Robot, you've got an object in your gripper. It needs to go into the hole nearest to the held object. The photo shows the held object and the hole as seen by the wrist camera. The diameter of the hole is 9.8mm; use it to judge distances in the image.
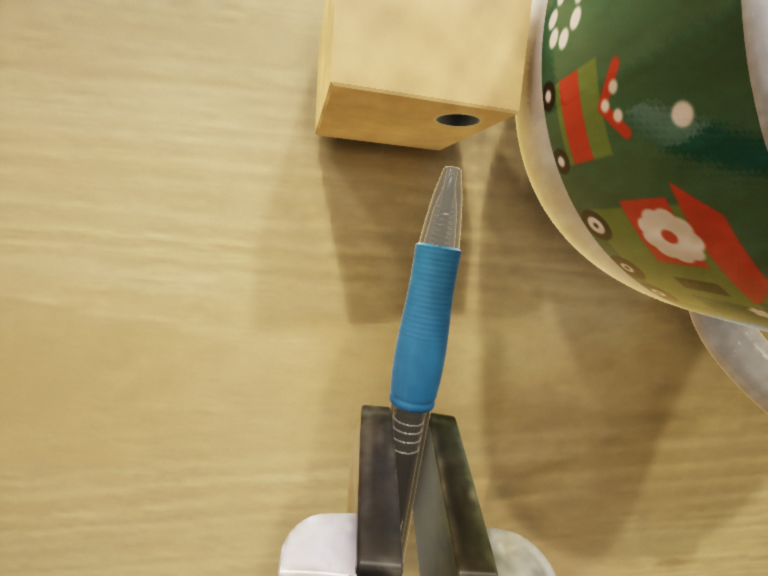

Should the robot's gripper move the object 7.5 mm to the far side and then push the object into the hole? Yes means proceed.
No. Swing the object's back end 5° right and 3° to the far side, pivoting on its leading end. Then make that move, and guide it straight in.
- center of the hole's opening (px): (457, 120)
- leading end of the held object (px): (452, 167)
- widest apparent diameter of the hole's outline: 43 px
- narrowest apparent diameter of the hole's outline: 12 px
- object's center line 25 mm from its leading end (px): (431, 281)
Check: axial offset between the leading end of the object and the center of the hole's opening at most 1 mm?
no
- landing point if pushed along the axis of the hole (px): (458, 110)
